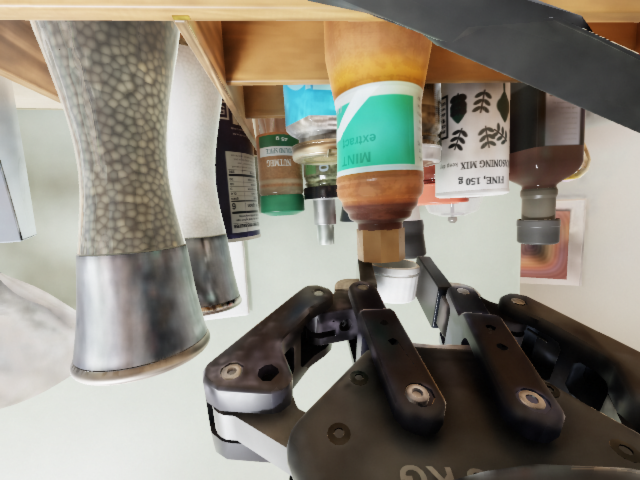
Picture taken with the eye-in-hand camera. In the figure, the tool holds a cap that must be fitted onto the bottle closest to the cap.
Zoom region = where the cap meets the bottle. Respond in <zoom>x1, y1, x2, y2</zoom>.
<zoom>320, 220, 450, 350</zoom>
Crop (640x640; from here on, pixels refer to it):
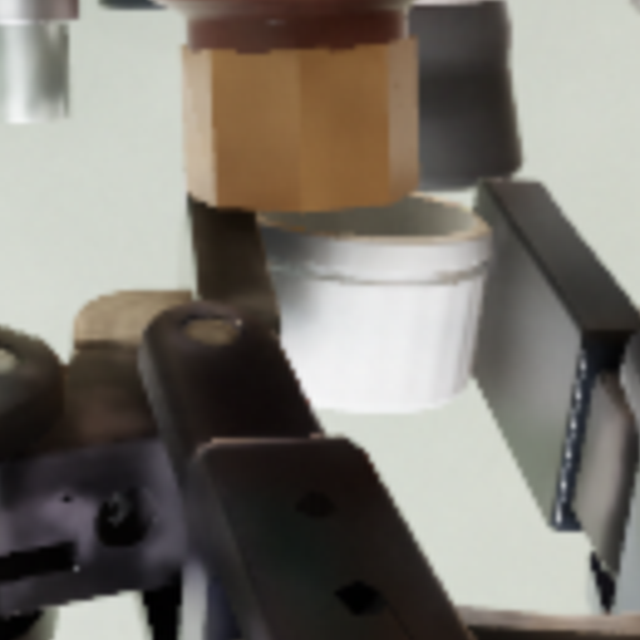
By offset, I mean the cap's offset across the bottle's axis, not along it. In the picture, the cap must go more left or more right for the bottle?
More left
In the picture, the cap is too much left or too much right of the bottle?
Too much right
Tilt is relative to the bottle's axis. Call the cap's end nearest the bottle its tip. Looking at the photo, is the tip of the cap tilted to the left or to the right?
To the right.
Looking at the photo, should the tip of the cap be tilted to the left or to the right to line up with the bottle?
To the left.
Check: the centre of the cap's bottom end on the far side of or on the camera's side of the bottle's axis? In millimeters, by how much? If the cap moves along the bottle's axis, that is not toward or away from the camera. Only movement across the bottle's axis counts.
Unclear from this view: somewhere between 5.0 mm to the far side and 18.0 mm to the far side. A closer look or another angle would help.
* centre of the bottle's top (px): (300, 190)
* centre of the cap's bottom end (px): (356, 209)
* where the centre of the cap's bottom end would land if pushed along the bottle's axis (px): (355, 176)
